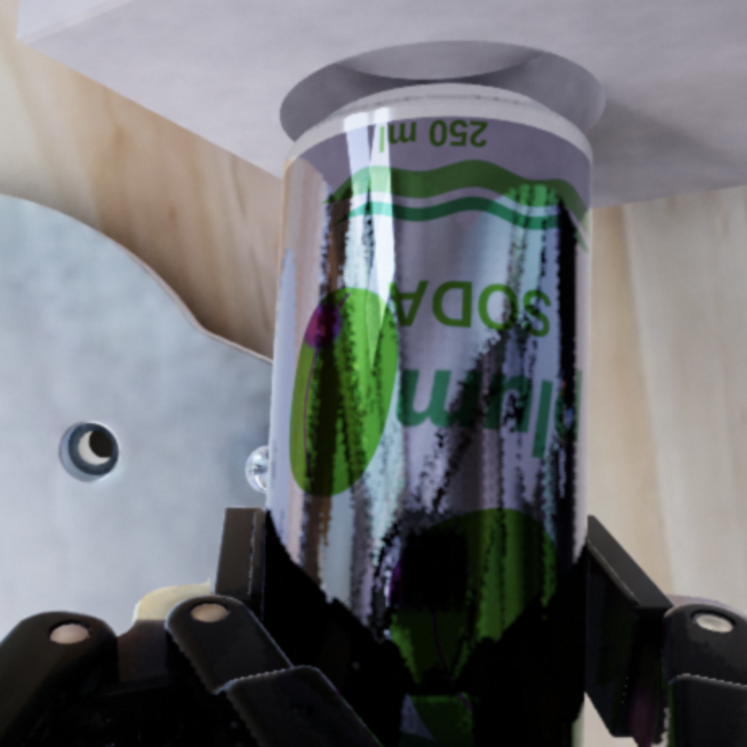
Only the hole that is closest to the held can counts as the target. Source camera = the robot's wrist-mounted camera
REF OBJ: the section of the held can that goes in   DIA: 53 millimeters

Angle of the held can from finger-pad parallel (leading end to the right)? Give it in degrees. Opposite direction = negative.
2
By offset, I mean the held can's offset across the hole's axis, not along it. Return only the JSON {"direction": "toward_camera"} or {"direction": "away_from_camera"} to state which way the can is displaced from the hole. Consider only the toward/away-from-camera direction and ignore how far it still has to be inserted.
{"direction": "away_from_camera"}
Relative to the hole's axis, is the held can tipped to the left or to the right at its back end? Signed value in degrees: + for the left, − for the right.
0
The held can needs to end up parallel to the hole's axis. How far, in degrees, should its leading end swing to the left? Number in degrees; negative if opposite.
0
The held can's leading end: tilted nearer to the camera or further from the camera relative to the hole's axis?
Further
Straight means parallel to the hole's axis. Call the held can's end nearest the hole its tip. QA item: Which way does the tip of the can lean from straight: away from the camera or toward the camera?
The tip leans 4° away from the camera.
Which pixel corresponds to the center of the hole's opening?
(436, 119)
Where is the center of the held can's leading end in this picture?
(433, 146)
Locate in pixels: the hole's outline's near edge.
(439, 40)
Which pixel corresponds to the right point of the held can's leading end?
(569, 141)
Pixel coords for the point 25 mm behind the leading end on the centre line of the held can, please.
(429, 283)
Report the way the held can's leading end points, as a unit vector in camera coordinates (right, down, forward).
[0.05, -0.99, 0.10]
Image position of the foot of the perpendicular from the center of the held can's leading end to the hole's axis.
(435, 137)
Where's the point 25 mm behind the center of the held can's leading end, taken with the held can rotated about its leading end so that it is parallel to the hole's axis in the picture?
(428, 285)
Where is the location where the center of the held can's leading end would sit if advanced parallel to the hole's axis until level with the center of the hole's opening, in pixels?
(434, 127)
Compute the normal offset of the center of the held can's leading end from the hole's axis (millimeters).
4
